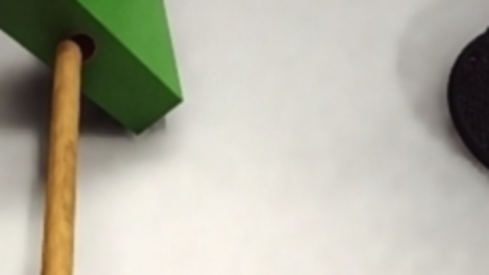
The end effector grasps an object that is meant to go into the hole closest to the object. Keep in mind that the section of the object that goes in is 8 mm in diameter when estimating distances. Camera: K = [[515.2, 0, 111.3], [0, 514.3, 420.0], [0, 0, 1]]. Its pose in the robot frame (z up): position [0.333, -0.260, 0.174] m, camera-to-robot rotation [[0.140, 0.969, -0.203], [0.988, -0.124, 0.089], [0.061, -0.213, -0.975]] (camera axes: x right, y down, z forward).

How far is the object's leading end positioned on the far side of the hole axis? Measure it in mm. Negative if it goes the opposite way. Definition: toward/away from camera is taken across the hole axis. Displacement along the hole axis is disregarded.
-1.0

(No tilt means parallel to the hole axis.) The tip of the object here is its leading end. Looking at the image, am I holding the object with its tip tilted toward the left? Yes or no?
No

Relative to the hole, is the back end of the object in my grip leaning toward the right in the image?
No

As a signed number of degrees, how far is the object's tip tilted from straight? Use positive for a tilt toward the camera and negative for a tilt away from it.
-11°

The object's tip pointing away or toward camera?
away

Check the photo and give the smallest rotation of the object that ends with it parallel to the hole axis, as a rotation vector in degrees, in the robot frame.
[0, 10, 9]

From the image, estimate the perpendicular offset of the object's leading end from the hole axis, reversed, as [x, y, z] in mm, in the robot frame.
[0.0, 3.9, -0.5]

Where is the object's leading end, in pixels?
(68, 51)

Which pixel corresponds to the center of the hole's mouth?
(80, 48)

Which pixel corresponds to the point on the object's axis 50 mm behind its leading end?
(62, 169)

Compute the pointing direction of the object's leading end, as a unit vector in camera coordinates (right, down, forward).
[0.00, -0.93, 0.37]

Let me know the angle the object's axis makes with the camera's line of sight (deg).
33°

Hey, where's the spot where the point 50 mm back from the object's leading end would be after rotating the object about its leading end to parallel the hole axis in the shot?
(89, 191)

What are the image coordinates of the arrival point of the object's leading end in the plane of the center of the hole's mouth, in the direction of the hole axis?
(67, 47)
